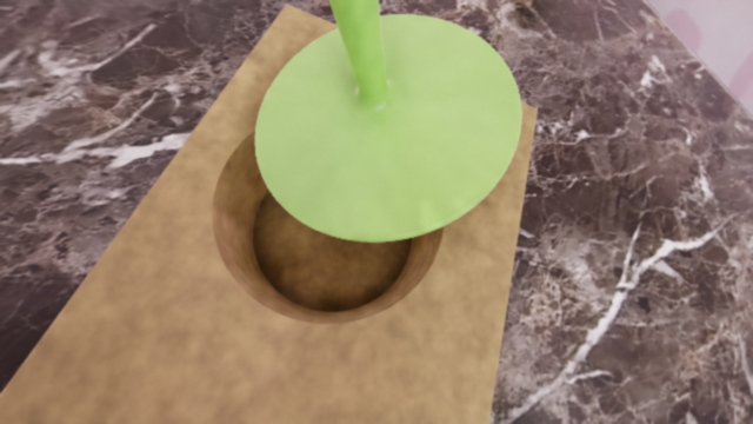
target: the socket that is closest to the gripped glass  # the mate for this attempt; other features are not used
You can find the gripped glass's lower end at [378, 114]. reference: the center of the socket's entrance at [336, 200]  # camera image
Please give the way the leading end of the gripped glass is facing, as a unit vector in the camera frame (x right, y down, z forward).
[0.16, 0.31, 0.94]
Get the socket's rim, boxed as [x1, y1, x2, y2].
[212, 105, 444, 323]
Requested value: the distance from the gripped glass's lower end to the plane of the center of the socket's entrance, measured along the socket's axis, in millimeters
20.1
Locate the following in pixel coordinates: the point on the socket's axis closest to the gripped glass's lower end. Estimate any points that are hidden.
[337, 174]
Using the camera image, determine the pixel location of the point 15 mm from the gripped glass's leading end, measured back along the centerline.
[369, 70]
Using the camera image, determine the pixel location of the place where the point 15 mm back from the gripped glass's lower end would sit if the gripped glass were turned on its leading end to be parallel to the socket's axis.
[389, 71]
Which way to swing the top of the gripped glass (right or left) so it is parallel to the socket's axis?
Right
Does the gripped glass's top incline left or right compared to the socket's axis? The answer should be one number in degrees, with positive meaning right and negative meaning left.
-18
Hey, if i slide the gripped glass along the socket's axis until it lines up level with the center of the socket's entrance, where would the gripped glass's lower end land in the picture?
[369, 150]
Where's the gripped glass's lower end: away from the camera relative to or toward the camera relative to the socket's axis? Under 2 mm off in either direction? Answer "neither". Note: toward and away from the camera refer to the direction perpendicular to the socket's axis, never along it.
Away
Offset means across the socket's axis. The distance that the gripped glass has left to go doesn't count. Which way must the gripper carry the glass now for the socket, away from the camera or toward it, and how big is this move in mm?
Toward the camera, 21.2 mm.
